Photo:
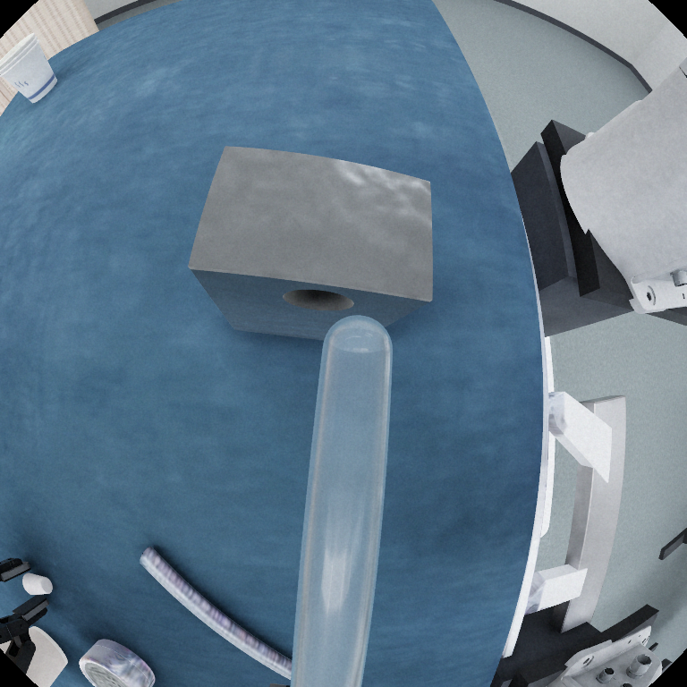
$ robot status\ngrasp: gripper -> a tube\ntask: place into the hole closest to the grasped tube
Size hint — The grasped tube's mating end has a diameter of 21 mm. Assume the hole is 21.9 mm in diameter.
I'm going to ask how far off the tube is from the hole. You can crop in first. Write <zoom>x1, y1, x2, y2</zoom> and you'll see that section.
<zoom>130, 230, 470, 570</zoom>
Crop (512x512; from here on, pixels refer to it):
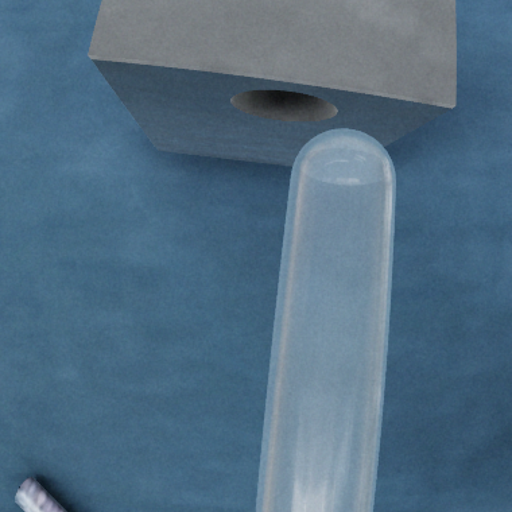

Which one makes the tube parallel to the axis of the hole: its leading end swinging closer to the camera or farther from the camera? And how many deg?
Closer, 13 degrees

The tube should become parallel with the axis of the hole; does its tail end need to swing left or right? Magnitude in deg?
Right, 1 degree

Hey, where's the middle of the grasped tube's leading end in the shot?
(346,134)

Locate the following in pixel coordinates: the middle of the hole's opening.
(283,107)

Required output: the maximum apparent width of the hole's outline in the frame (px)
107 px

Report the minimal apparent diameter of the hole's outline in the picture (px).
30 px

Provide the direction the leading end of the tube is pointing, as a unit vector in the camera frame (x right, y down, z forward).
[0.09, -0.92, 0.38]

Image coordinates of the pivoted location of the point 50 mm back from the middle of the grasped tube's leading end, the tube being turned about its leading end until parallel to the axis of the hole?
(325,375)

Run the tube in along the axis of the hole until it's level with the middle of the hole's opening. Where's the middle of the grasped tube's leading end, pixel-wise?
(348,117)

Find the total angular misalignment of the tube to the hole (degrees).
13 degrees
